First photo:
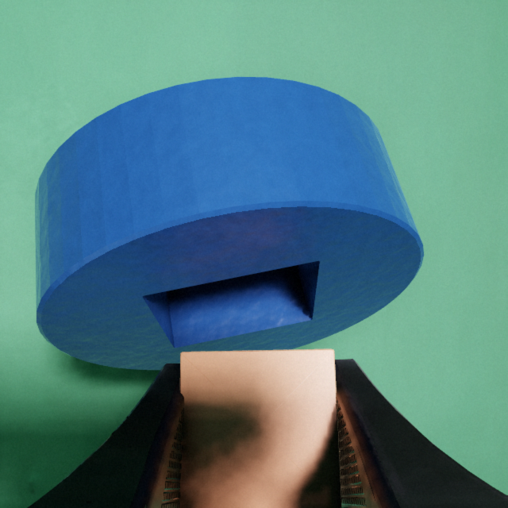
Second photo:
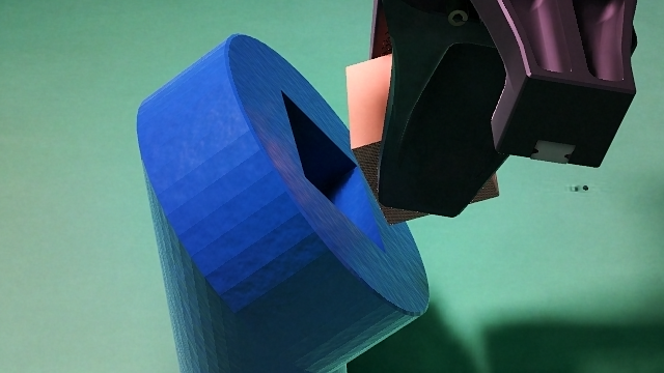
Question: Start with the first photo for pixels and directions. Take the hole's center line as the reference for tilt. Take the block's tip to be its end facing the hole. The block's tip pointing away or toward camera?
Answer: toward
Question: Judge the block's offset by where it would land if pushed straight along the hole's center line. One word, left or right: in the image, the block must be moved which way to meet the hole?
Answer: left
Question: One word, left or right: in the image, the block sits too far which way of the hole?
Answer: right
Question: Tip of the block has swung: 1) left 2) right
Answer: 2
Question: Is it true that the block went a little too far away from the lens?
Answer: Yes
